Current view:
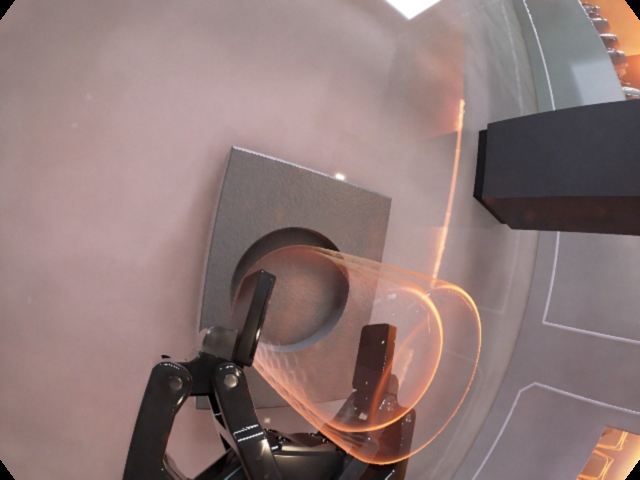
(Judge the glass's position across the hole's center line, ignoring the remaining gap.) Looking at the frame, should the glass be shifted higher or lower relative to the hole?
Higher
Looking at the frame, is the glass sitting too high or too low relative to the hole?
Too low
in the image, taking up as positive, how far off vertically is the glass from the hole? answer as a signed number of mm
-8.6 mm
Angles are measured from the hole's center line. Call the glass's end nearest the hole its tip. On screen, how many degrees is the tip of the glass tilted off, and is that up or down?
2.4°, down
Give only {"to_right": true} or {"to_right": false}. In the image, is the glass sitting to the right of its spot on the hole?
{"to_right": false}
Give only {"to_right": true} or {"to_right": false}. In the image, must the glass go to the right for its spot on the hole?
{"to_right": true}
